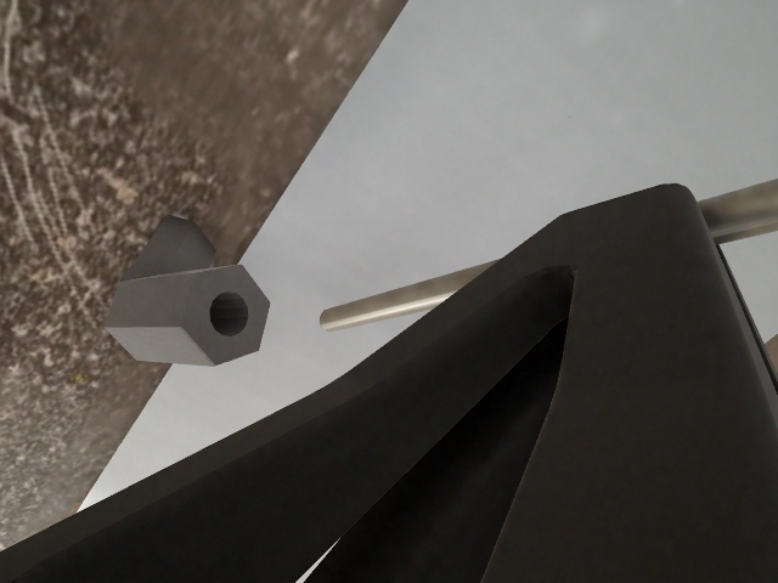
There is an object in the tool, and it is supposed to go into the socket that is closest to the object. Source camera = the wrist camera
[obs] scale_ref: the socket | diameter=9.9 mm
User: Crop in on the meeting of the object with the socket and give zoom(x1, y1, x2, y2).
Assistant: zoom(150, 160, 480, 490)
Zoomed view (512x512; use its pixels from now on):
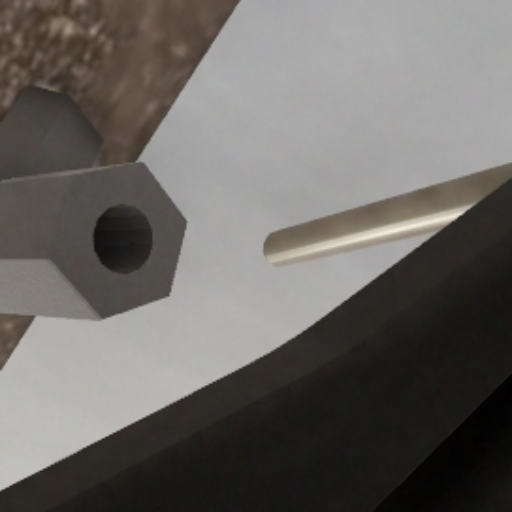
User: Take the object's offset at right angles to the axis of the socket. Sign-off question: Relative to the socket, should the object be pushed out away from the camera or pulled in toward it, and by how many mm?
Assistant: In toward the camera, 3.7 mm
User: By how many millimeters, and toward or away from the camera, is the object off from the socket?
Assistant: 3.7 mm away from the camera.
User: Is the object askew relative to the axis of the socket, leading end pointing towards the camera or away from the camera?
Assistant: Away
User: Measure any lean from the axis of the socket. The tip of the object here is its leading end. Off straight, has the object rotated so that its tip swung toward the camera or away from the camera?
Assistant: Away from the camera
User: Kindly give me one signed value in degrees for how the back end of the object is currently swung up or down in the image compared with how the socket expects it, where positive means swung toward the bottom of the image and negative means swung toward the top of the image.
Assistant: -8°
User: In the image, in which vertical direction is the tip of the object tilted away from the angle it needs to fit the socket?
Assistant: Down
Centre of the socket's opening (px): (123, 238)
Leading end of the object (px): (274, 250)
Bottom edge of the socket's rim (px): (124, 274)
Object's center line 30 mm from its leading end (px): (444, 206)
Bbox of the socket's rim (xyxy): [93, 204, 152, 273]
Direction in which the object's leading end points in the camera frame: [-0.64, 0.18, 0.75]
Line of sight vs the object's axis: 34 degrees
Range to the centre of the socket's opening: 12.2 cm
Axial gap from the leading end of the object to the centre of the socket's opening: 26.6 mm
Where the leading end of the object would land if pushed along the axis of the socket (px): (145, 251)
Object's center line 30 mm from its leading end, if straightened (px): (482, 247)
